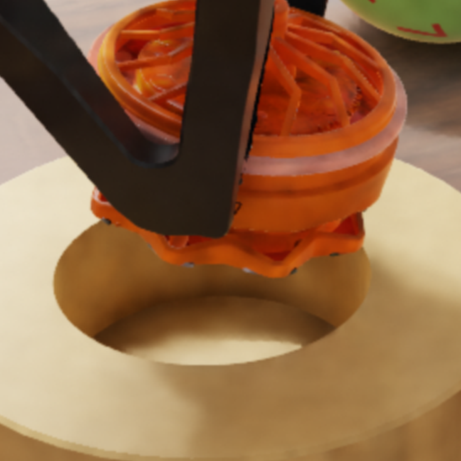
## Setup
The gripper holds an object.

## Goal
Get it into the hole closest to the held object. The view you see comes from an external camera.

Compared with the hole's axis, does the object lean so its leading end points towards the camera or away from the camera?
away
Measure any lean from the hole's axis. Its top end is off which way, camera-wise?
Toward the camera.
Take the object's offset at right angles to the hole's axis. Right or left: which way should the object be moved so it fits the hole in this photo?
left
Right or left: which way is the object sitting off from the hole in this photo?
right
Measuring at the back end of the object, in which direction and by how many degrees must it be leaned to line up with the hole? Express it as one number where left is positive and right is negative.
+10°
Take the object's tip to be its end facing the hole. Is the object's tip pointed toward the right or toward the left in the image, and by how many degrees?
Toward the left, 10°
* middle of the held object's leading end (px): (228, 191)
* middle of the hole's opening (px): (211, 272)
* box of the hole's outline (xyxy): [53, 192, 371, 365]
